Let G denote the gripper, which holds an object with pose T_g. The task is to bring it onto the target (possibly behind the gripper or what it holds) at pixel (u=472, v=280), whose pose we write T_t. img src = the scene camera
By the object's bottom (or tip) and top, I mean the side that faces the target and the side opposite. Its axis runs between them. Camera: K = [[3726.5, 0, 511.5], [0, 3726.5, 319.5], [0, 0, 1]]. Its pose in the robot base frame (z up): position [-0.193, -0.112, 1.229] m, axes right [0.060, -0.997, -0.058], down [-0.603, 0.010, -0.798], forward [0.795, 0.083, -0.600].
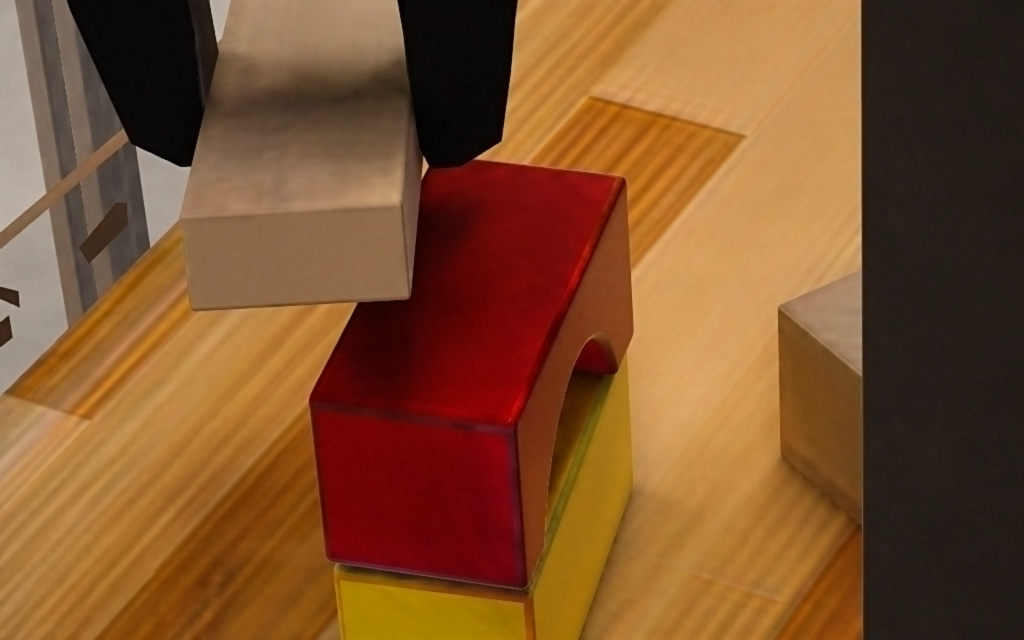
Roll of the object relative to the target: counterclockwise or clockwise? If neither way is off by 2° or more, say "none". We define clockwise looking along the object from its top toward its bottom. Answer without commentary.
counterclockwise
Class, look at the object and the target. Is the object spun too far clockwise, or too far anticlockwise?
anticlockwise
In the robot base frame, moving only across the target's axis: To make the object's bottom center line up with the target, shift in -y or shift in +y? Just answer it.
-y
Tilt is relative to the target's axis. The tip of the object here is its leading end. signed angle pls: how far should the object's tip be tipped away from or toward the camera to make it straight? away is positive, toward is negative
+12°
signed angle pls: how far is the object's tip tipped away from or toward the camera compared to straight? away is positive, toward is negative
-12°
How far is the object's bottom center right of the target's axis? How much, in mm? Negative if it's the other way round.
-19.8
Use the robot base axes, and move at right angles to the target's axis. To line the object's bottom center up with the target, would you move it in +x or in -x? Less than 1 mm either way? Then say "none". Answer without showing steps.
-x
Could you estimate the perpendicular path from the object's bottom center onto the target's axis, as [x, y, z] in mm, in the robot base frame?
[-9.6, -21.4, 0.0]
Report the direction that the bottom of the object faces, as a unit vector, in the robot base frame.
[-0.21, -0.02, -0.98]
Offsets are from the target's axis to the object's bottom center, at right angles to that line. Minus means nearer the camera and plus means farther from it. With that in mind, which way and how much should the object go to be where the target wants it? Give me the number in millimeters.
-12.5 mm
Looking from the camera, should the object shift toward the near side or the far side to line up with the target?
Near side
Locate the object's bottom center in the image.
(320, 175)
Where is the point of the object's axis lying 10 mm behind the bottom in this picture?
(314, 110)
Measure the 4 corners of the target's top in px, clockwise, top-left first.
(434, 149), (629, 171), (514, 426), (302, 397)
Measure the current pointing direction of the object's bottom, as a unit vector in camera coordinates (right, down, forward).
[0.07, 0.91, 0.42]
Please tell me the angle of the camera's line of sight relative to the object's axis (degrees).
68°
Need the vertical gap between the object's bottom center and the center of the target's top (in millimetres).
11.7 mm
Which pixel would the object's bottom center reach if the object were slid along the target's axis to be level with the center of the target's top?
(328, 242)
